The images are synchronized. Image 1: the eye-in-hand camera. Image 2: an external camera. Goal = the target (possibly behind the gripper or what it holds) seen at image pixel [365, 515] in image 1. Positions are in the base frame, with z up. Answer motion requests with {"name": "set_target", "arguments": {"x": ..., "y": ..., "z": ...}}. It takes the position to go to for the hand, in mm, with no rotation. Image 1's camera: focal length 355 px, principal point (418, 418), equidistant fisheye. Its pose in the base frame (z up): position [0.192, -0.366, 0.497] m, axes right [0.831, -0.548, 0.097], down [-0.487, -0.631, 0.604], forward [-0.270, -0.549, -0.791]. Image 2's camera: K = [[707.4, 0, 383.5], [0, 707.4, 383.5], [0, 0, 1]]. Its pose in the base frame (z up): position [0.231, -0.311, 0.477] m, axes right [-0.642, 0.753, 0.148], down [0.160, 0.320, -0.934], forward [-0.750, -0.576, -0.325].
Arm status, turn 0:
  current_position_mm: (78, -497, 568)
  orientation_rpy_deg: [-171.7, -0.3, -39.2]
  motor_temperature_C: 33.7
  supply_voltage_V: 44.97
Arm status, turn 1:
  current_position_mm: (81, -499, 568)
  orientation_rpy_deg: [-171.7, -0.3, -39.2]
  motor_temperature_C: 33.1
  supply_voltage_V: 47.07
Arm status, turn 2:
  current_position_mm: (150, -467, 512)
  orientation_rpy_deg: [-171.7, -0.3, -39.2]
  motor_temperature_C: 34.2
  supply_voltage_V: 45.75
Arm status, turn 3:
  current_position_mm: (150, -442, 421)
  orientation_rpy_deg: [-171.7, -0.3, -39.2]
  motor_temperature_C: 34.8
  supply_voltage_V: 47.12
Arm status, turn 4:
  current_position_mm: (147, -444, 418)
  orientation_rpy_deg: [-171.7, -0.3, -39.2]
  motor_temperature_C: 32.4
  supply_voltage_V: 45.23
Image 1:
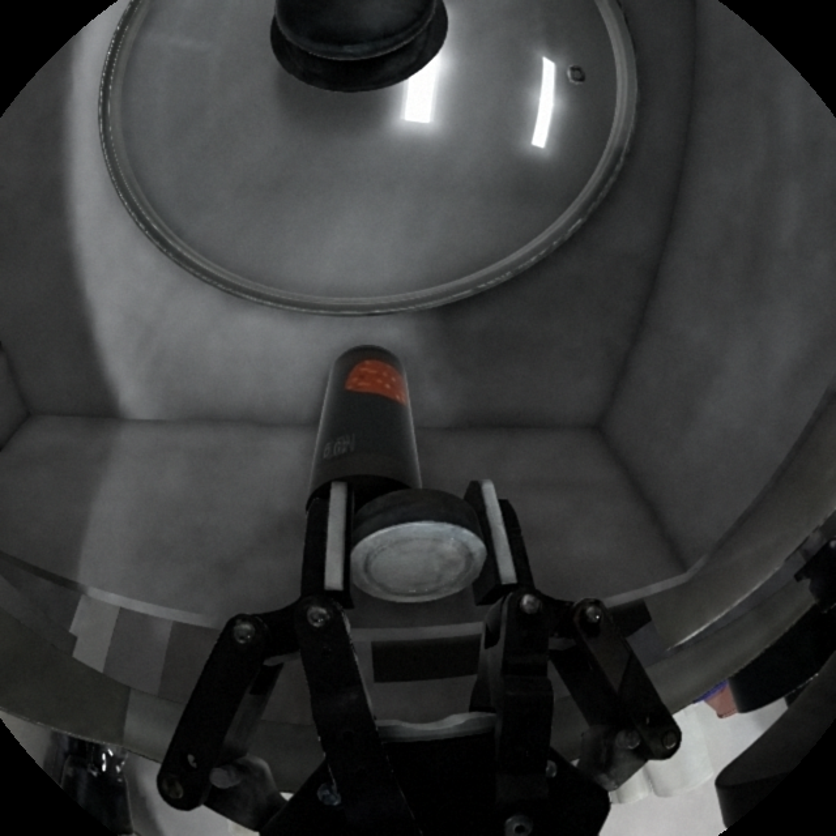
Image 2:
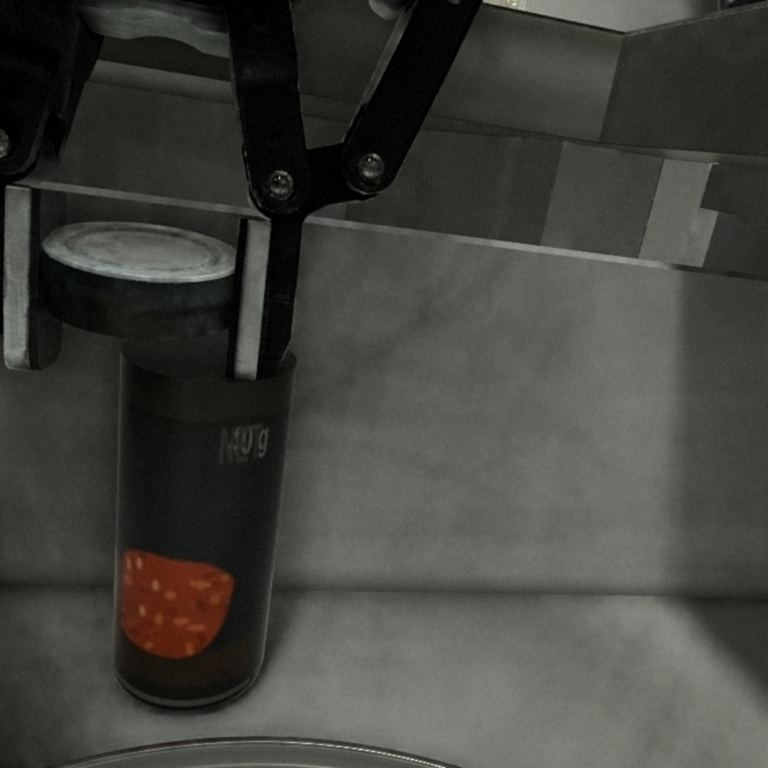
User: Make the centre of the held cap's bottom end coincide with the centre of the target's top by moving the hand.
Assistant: {"name": "set_target", "arguments": {"x": 133, "y": -438, "z": 407}}

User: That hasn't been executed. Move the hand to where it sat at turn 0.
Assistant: {"name": "set_target", "arguments": {"x": 78, "y": -497, "z": 568}}
